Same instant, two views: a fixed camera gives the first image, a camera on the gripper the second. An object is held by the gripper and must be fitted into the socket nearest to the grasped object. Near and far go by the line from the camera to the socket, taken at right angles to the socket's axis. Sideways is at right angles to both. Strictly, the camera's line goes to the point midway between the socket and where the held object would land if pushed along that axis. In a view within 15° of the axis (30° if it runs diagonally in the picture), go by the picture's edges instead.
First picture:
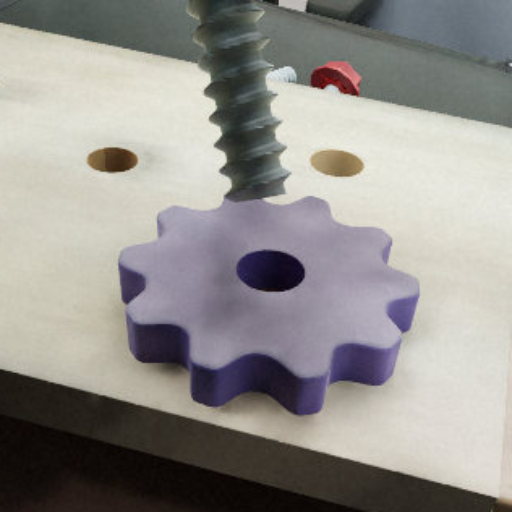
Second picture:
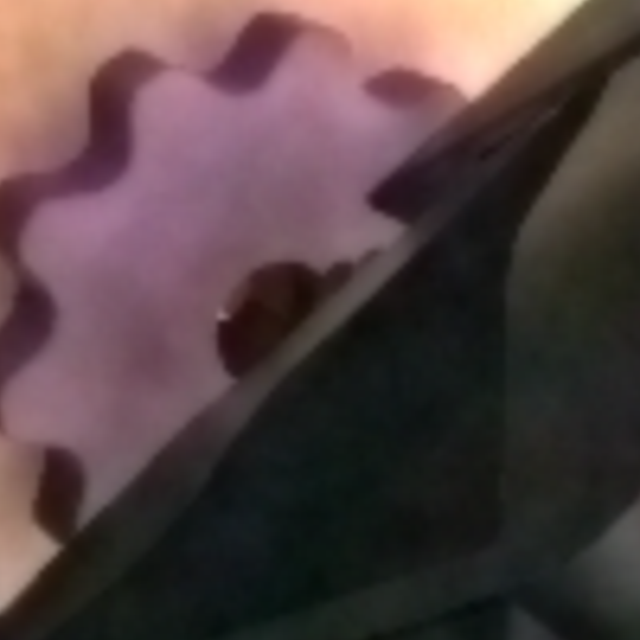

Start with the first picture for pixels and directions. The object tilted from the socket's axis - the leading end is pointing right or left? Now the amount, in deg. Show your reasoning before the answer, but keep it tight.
Leading end at (257, 199)
20 mm back along its center line: (232, 69)
If it were straight, that would be at (264, 78)
The difference has a component of 33.8 px left
At about 6.66 px/mm, that's 33.8 / 6.66 = 5.1 mm
Its back end leans asin(5.1 / 20) = 15° that way, so its leading end points right
So: Right, 15°

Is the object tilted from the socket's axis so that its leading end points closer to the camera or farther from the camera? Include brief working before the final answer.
If it were straight, the object would be seen about 59° from end-on
It's seen about 89° from end-on
Its back end leans 89 - 59 = 30° farther from the camera, so its leading end points closer to the camera
So: Closer

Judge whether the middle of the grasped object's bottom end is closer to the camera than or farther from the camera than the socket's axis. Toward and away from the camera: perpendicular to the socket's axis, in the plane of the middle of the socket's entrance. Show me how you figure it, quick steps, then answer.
The first picture: leading end at (257, 199), socket at (270, 269)
The second picture: leading end at (353, 324), socket at (279, 328)
Let g be the gap along the axis, d the offset away from the first picture's camera, and s the offset to the right in the first picture
s ≈ -3.1 mm
In the first picture it looks 11.2 mm out along the axis: 0.8 g + 0.6 d + 0.01 s = 11.2
In the second picture it looks -3.5 mm across the axis (down is positive): -0.9 d + 0.43 s = -3.5
Solving: g = 12.2 mm, d = 2.4 mm
So: Farther

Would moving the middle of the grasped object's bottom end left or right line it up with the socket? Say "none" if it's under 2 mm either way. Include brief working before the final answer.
Leading end at (257, 199), socket at (270, 269)
Gap along the axis ≈ 12.3 mm
Pushed straight in, it lands at (253, 260)
Its miss has a component of 17.7 px left
Scale that way ≈ 5.69 px/mm
Offset = 17.7 / 5.69 = 3.1 mm
So: Right
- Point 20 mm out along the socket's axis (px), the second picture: (393, 397)
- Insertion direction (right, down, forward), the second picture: [-0.46, -0.19, 0.87]
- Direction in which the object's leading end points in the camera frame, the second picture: [-0.65, 0.31, 0.70]
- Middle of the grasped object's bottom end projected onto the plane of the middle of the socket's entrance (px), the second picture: (284, 285)
